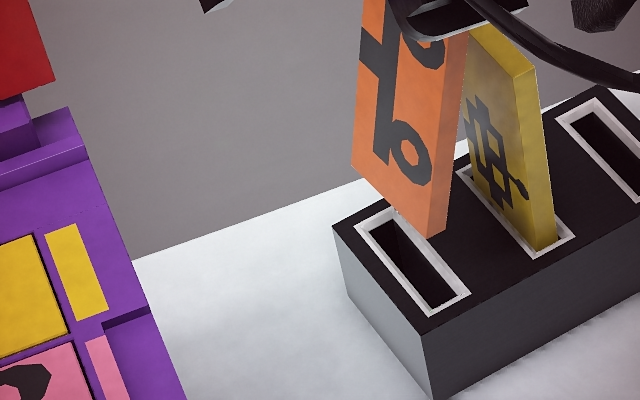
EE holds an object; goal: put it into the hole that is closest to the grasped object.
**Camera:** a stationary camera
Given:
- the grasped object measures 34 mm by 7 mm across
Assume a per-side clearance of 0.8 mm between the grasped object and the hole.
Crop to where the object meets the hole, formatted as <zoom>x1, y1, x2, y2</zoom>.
<zoom>230, 30, 600, 400</zoom>
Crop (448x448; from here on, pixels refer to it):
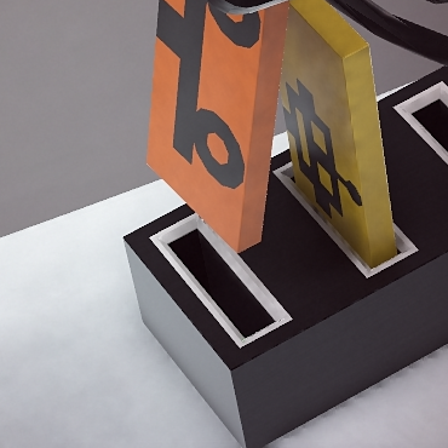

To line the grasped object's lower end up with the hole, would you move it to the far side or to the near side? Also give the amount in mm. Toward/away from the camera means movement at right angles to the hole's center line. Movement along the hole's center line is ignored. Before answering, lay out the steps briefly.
Bottom at (203, 202), hole at (219, 277)
Gap along the axis ≈ 23.1 mm
Pushed straight in, it lands at (216, 269)
Its miss has a component of 8.8 px to the far side
Scale that way ≈ 3.26 px/mm
Offset = 8.8 / 3.26 = 2.7 mm
So: 2.7 mm to the near side

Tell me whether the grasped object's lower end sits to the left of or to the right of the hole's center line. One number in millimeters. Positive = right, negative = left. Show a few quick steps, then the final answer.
Bottom at (203, 202), hole at (219, 277)
Gap along the axis ≈ 23.1 mm
Pushed straight in, it lands at (216, 269)
Its miss has a component of 1.3 px left
Scale that way ≈ 4.35 px/mm
Offset = 1.3 / 4.35 = 0.3 mm
So: -0.3

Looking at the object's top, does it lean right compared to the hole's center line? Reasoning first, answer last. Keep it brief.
Bottom at (203, 202)
50 mm back along its center line: (218, 39)
If it were straight, that would be at (171, 45)
The difference has a component of 48.0 px right
At about 4.71 px/mm, that's 48.0 / 4.71 = 10.2 mm
Its top leans asin(10.2 / 50) = 12° that way, so its bottom points left
So: Yes

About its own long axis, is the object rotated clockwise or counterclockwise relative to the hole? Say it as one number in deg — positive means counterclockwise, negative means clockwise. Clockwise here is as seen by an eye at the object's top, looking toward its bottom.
7

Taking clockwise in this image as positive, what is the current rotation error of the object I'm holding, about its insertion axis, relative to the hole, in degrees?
-7°
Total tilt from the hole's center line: 12°
